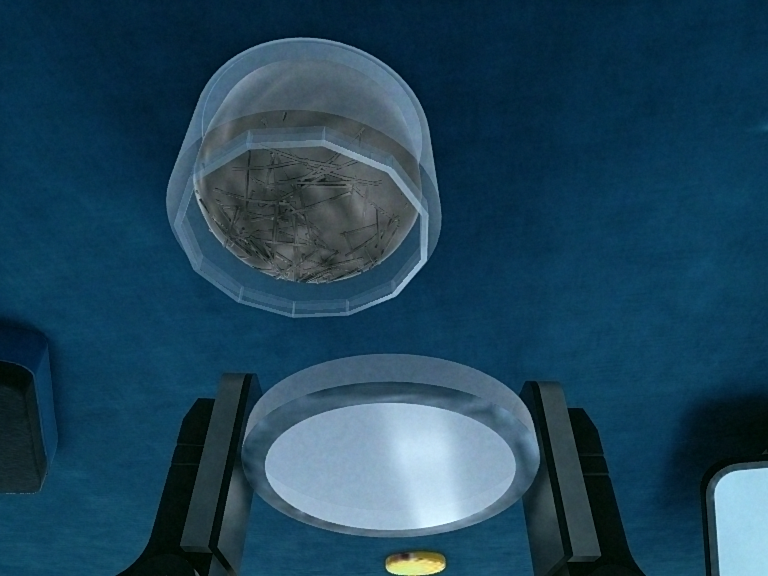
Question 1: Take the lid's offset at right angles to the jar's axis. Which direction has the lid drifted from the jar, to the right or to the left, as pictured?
It has drifted to the right.
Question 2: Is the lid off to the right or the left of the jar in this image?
The right
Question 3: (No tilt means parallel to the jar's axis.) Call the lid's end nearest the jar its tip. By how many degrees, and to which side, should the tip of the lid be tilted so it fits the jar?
2° to the left
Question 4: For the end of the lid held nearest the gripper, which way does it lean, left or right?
left
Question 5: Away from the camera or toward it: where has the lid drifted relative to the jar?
Away from it
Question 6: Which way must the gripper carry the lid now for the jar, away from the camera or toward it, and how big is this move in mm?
Toward the camera, 26.0 mm.
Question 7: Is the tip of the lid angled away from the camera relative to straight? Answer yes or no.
yes
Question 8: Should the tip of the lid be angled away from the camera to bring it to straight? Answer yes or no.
no
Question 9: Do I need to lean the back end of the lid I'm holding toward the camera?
No.
